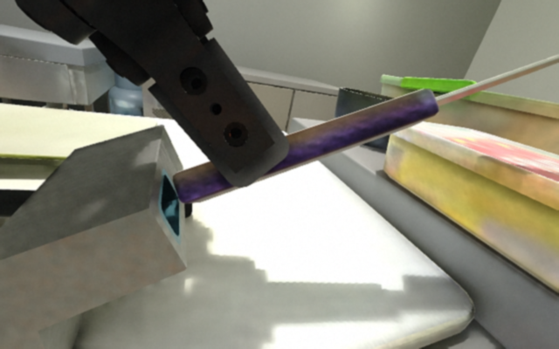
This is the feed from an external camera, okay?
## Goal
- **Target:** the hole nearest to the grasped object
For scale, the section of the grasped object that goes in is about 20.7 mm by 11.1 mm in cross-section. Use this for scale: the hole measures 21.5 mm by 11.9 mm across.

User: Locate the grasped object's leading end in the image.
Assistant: [183, 190]
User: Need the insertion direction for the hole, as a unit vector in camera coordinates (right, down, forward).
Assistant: [-0.92, 0.33, -0.20]
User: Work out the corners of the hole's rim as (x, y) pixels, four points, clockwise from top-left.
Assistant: [164, 171], [179, 199], [179, 240], [160, 209]
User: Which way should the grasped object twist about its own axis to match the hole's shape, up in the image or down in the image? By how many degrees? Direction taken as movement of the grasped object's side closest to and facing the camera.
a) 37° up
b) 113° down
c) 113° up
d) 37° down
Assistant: d
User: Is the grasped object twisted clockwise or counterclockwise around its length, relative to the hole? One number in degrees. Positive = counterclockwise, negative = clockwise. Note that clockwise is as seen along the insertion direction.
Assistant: -37
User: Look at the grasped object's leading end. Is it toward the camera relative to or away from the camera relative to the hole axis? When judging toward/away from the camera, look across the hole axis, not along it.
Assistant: away
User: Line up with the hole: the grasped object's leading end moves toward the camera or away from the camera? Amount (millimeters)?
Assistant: toward, 13.0 mm
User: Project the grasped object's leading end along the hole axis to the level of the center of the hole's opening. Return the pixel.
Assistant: [177, 192]
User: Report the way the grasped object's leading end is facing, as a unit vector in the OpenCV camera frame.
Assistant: [-0.94, 0.34, -0.09]
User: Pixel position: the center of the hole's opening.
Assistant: [171, 203]
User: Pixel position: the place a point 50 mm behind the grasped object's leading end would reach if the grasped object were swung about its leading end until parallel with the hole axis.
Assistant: [307, 147]
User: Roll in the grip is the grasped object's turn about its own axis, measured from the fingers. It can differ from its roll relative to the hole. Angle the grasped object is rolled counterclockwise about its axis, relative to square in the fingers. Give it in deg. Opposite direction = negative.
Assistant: -19
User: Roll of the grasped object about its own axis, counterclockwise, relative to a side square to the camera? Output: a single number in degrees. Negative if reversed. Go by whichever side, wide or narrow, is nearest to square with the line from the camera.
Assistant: -7
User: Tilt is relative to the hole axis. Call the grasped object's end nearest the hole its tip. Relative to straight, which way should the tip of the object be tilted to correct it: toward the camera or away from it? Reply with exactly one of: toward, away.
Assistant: toward
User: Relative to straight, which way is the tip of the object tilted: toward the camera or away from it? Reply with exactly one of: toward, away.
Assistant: away
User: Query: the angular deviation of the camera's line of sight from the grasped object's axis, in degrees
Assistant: 73°
